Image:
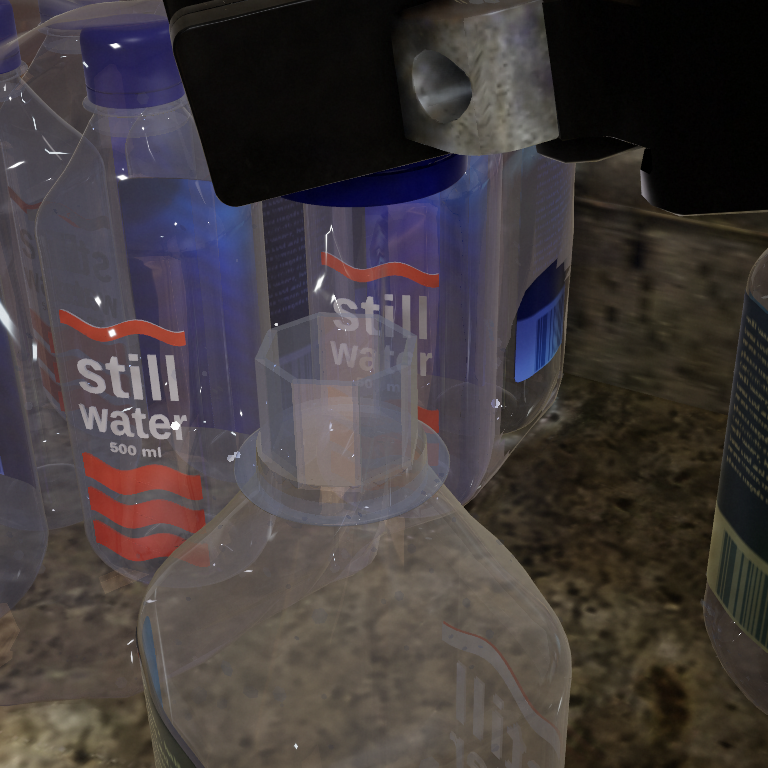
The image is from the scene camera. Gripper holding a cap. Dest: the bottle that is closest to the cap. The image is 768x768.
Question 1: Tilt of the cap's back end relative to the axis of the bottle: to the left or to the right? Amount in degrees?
0°
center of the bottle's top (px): [337, 347]
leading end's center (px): [357, 167]
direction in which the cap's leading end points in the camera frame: [0.02, 0.87, 0.50]
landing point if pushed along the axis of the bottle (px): [363, 345]
